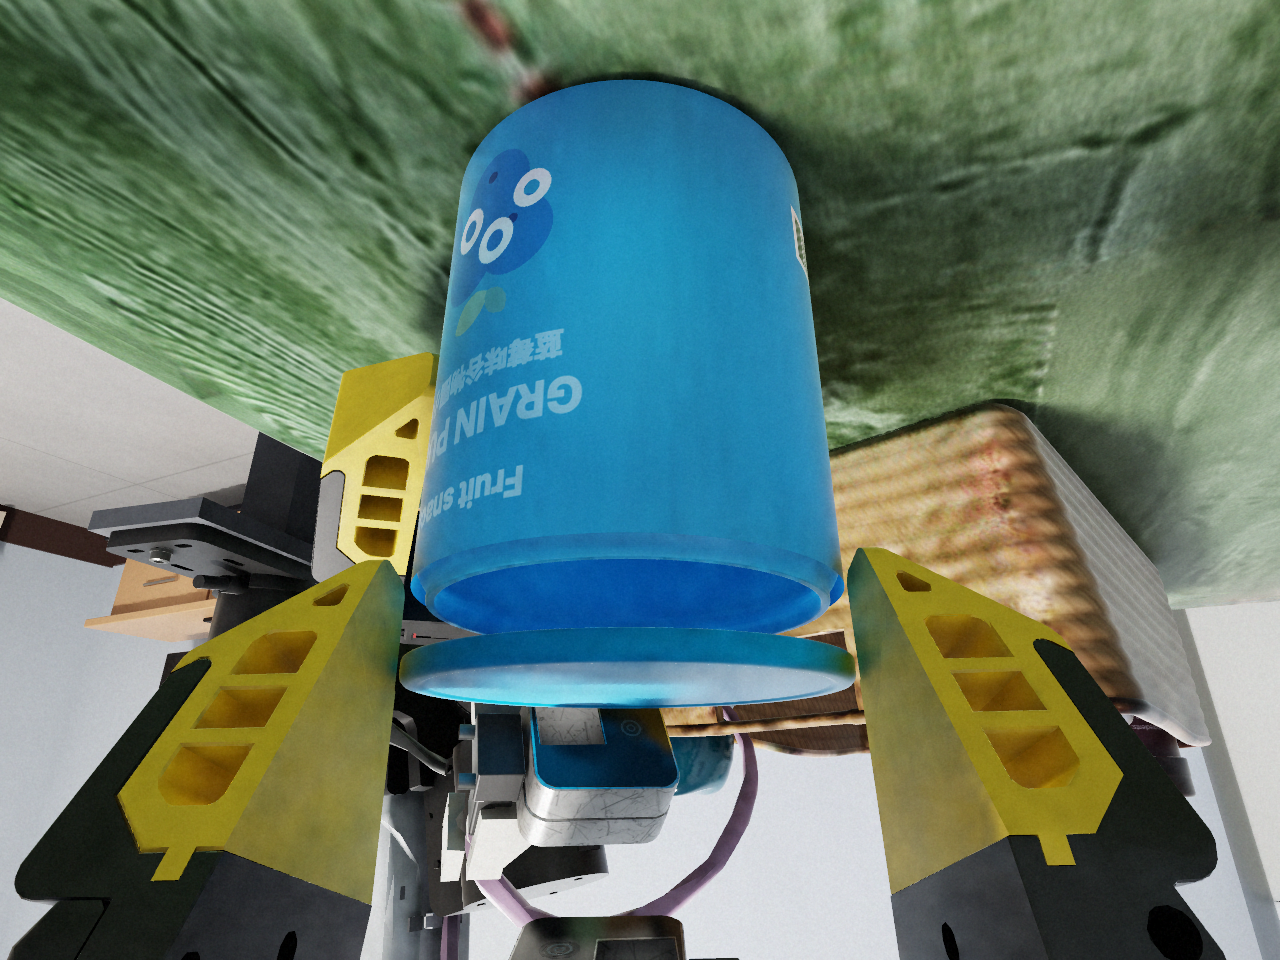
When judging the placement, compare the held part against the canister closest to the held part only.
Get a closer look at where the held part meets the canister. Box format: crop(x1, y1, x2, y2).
crop(210, 210, 940, 940)
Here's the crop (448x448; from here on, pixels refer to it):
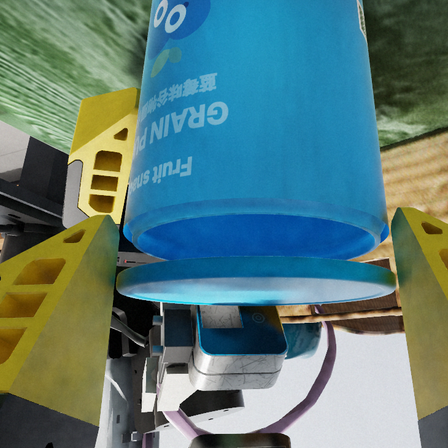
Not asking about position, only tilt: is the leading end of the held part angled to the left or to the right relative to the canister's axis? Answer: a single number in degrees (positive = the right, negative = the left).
0
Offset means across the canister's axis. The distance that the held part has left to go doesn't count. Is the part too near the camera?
No
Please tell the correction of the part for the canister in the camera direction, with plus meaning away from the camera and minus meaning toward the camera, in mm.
-7.3 mm
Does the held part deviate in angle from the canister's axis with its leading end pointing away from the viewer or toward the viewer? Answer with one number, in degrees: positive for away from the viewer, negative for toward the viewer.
-1
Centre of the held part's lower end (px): (256, 280)
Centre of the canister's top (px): (256, 248)
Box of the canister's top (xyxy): [131, 212, 380, 269]
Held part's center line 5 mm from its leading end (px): (256, 294)
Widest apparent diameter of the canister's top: 248 px
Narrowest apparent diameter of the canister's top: 57 px
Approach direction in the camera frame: [0.00, -0.92, 0.39]
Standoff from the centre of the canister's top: 10.5 mm
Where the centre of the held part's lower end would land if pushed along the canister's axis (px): (257, 252)
